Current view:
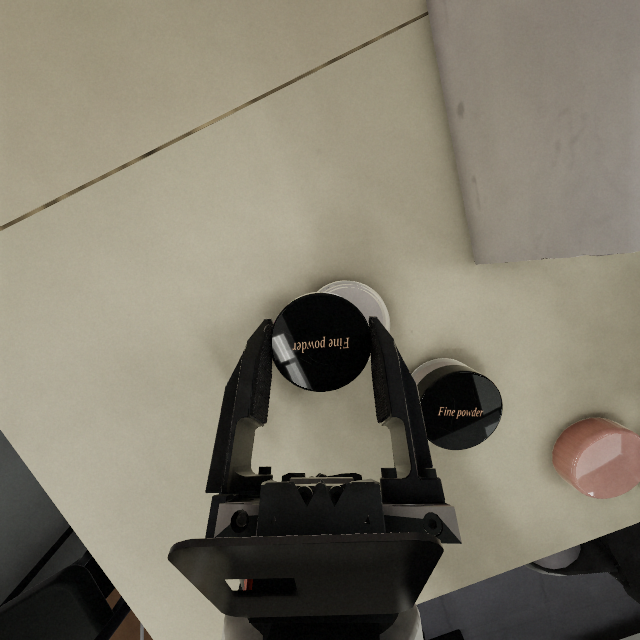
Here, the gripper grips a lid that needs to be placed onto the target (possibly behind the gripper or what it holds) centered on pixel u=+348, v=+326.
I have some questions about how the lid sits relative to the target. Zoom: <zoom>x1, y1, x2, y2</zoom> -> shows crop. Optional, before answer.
<zoom>240, 210, 460, 430</zoom>
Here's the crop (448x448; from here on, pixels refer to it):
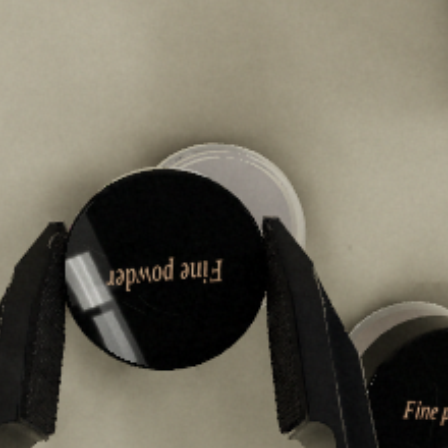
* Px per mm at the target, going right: 3.5
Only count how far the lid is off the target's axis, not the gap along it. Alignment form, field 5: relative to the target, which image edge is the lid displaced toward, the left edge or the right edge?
Left edge
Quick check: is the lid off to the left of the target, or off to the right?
It's off to the left.
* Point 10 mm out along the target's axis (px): x=226, y=245
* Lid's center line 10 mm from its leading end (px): x=164, y=272
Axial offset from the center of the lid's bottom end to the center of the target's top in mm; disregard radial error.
Hard to tell from nearly end-on: probably 0 to 10 mm. A look from the side would help.
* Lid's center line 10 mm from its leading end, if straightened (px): x=164, y=272
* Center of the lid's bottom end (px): x=163, y=262
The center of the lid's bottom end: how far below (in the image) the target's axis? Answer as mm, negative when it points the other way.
6
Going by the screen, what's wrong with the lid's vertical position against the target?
It's low
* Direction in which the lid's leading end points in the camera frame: [-0.01, -0.16, 0.99]
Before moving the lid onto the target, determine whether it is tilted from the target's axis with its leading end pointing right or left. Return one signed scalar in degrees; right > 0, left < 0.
0
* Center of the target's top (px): x=221, y=237
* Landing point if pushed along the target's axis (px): x=163, y=257
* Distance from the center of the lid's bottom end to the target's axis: 17 mm
